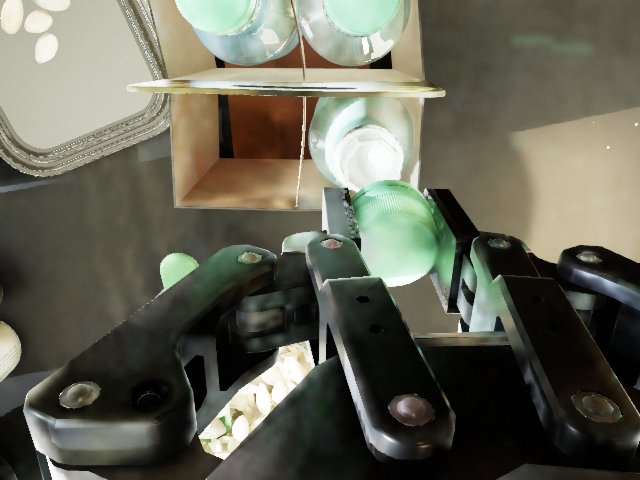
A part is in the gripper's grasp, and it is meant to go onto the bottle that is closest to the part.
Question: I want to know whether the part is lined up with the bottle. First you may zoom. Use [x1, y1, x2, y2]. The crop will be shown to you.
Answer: [300, 110, 460, 270]
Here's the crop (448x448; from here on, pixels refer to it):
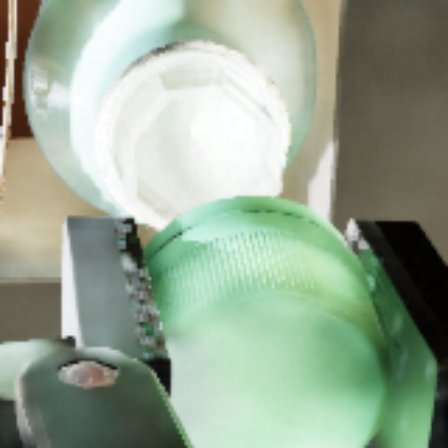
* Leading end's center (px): (240, 294)
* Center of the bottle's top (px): (201, 165)
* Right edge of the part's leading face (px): (356, 290)
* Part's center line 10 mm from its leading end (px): (254, 348)
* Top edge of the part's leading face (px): (251, 193)
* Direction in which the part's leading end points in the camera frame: [-0.05, -0.59, 0.80]
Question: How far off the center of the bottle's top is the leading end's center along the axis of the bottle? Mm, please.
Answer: Can't tell exactly when looking along the axis: roughly 17 to 38 mm. A side view would settle it.
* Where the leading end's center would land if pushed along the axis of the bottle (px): (216, 223)
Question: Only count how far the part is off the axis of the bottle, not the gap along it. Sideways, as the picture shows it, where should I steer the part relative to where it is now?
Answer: Further left
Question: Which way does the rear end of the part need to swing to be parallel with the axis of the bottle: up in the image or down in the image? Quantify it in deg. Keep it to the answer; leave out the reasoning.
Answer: 17.4° up
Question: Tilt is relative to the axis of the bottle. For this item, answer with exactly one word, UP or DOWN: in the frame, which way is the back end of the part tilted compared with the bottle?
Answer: DOWN
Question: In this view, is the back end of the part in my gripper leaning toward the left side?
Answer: No
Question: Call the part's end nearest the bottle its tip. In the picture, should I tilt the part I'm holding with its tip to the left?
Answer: No
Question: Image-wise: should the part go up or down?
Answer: Up
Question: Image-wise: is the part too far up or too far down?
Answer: Too far down
